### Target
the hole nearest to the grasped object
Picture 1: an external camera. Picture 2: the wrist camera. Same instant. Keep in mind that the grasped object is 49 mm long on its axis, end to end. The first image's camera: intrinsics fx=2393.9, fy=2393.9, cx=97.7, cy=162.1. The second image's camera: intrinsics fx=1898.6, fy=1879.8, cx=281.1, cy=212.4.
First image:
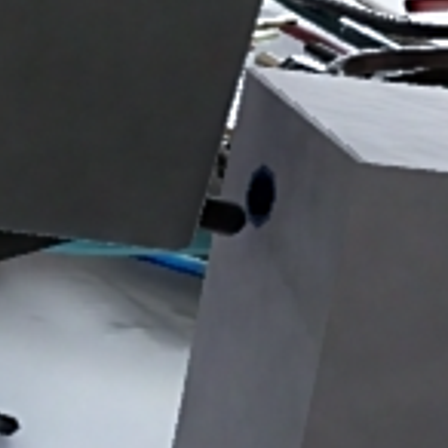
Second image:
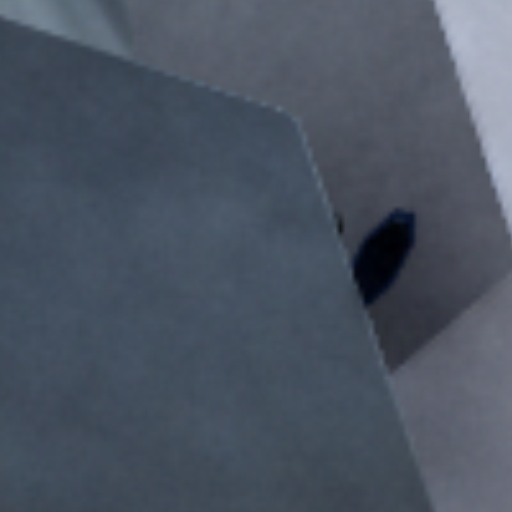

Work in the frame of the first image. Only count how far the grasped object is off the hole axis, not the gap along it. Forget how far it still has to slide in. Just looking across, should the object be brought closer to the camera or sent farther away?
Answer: farther away

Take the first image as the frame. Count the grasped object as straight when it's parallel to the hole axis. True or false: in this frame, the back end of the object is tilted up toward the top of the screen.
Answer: True

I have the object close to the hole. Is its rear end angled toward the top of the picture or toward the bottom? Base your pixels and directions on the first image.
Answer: Top

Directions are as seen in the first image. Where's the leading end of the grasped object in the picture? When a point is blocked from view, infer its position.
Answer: x=247, y=223

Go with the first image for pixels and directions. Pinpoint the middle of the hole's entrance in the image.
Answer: x=260, y=196

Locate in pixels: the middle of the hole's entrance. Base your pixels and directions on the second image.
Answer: x=380, y=259

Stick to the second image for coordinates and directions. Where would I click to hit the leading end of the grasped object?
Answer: x=343, y=244

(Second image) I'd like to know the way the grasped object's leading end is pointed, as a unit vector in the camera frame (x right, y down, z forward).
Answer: [0.80, 0.17, 0.58]

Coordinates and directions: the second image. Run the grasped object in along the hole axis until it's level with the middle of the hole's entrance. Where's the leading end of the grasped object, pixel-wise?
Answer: x=357, y=252

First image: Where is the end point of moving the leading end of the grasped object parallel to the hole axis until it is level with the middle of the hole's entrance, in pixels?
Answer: x=261, y=225
